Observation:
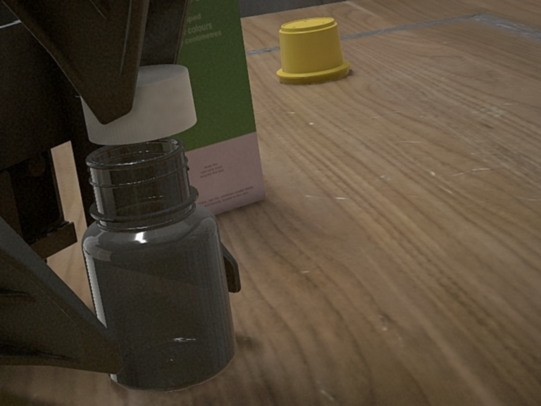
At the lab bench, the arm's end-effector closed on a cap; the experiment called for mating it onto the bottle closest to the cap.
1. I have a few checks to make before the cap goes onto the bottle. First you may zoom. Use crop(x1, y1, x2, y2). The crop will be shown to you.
crop(30, 10, 240, 220)
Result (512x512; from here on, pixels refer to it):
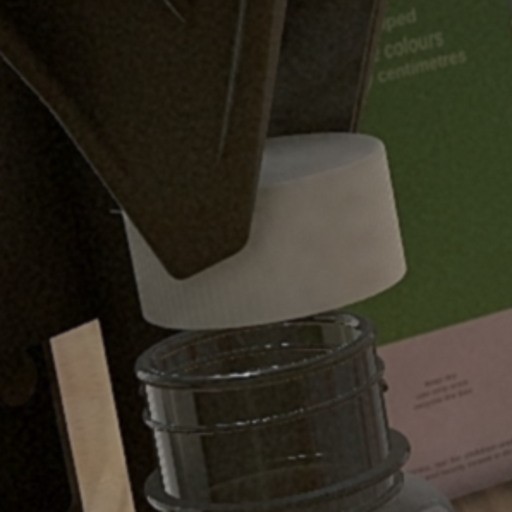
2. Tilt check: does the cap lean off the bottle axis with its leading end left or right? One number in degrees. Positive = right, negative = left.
1
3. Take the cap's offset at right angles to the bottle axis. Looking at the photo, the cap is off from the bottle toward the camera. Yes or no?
No
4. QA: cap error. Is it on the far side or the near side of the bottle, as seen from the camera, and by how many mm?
Far side, 13.9 mm
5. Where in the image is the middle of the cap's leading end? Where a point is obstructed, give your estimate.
(275,291)
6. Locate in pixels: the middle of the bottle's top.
(255,341)
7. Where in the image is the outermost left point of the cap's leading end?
(143,315)
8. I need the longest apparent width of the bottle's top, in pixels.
247 px
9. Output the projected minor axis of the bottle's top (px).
60 px
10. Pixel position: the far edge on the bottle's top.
(250,313)
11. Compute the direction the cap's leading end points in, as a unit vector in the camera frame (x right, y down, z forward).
[0.15, 0.94, 0.30]
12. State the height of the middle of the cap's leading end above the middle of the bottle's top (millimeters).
3.2 mm
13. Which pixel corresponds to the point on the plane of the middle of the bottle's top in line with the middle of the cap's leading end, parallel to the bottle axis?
(279,313)
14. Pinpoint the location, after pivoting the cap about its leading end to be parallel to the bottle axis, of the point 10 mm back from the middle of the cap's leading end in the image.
(263,222)
